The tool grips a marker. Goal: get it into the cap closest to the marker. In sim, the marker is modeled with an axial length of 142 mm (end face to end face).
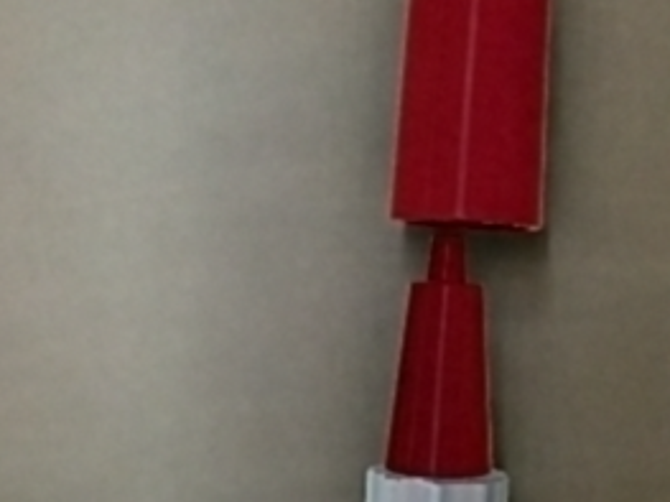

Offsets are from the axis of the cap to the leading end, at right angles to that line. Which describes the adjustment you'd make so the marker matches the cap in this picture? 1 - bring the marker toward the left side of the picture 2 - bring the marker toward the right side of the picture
2

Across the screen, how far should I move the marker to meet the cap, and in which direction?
1.7 mm to the right

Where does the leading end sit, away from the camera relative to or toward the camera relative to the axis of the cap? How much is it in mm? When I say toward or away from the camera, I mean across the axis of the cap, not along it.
Hard to tell from this view: probably between 7.0 mm toward and 17.0 mm away. I'd look again from closer, or from another side.

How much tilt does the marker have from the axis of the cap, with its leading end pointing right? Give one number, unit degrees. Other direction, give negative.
-1

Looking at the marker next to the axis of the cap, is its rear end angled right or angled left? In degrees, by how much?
Right, 1°
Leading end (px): (448, 235)
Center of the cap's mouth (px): (465, 224)
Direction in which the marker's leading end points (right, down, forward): [0.05, -0.99, -0.14]
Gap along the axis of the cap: 1.4 mm
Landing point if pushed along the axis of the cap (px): (449, 223)
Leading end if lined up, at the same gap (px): (464, 237)
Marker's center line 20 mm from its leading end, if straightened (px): (438, 419)
